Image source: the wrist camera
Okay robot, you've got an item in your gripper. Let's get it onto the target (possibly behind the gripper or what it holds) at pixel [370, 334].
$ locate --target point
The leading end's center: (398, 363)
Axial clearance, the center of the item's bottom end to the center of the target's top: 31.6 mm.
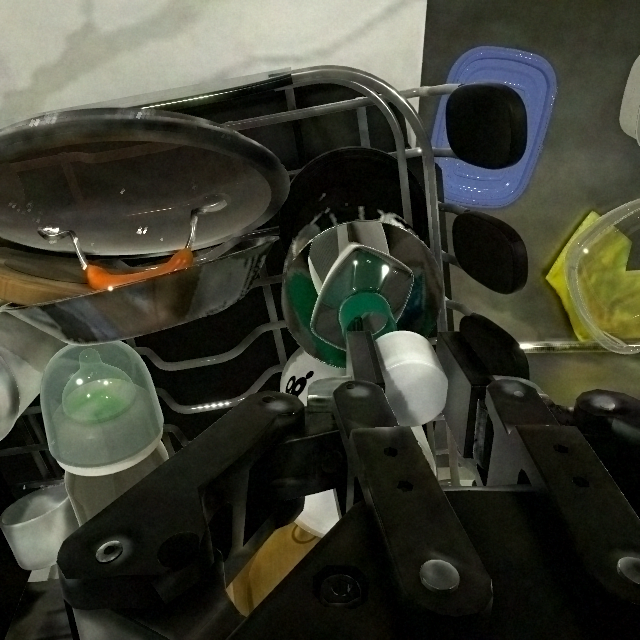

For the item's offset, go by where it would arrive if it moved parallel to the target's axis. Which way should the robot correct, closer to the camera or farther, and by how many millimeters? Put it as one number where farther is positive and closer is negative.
+4 mm
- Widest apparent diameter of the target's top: 55 px
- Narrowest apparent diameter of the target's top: 48 px
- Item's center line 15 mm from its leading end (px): (408, 390)
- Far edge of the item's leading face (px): (407, 392)
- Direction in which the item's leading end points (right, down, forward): [-0.05, -0.44, 0.89]
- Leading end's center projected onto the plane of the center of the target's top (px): (384, 320)
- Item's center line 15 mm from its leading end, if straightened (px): (407, 389)
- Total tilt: 1°
